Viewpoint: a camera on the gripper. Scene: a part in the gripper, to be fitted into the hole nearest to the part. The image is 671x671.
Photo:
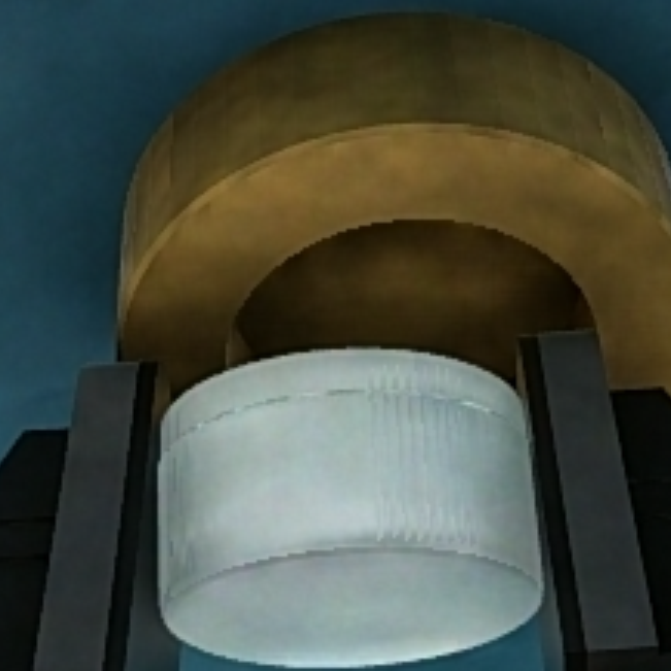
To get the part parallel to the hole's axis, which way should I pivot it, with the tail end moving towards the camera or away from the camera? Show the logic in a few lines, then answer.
If it were straight, the part would be seen about 46° from end-on
It's seen about 67° from end-on
Its tail end leans 67 - 46 = 21° away from the camera, so its leading end points towards the camera
Answer: towards
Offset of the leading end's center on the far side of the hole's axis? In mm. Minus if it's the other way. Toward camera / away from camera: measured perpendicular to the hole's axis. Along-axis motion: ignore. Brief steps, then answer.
Leading end at (342, 423), hole at (412, 360)
Gap along the axis ≈ 7.5 mm
Pushed straight in, it lands at (339, 361)
Its miss has a component of 4.3 px towards the camera
Scale that way ≈ 8.19 px/mm
Offset = 4.3 / 8.19 = 0.5 mm
Answer: -0.5
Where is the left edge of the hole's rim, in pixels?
(226, 374)
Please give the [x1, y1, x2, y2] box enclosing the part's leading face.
[160, 346, 522, 489]
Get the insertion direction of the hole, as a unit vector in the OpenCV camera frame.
[-0.04, -0.64, 0.76]
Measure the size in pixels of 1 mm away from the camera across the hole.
8.2
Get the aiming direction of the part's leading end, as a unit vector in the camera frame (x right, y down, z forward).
[-0.05, -0.87, 0.48]
